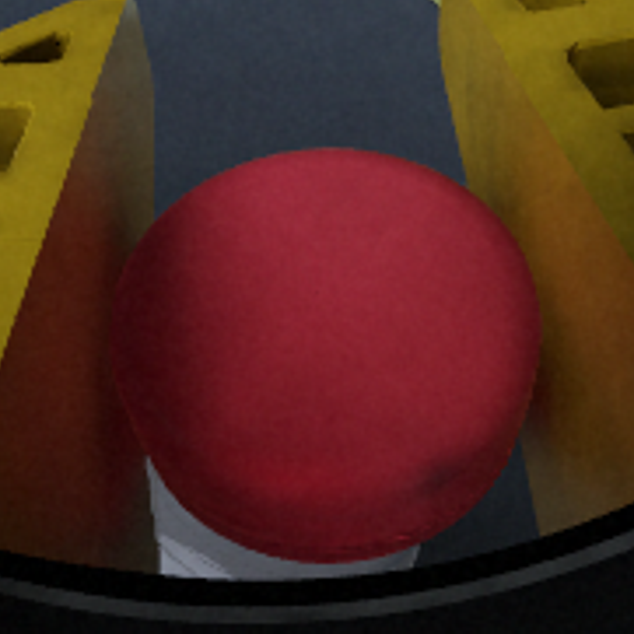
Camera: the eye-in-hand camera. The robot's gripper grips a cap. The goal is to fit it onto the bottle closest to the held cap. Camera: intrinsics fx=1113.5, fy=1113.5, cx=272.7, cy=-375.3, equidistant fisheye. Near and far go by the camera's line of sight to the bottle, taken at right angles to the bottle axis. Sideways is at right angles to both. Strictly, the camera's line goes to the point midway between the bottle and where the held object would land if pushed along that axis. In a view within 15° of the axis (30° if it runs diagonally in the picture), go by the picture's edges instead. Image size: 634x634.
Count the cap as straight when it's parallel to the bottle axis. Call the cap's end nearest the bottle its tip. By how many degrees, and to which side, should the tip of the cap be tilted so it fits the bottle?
14° to the left
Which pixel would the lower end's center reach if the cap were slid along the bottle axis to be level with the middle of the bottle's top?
[303, 432]
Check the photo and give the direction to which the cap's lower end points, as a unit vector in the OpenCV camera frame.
[0.07, 0.89, 0.44]
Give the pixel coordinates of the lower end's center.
[330, 393]
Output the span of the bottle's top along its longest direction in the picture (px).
323 px
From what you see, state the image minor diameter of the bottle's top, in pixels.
253 px
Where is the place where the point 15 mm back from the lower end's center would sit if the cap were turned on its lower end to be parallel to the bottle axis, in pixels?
[399, 293]
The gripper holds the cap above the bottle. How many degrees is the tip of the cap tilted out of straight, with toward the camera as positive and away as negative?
-18°
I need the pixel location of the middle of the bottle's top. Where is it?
[304, 432]
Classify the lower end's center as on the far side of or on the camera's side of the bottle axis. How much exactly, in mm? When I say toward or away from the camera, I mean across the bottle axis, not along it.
Camera's side, 0.1 mm
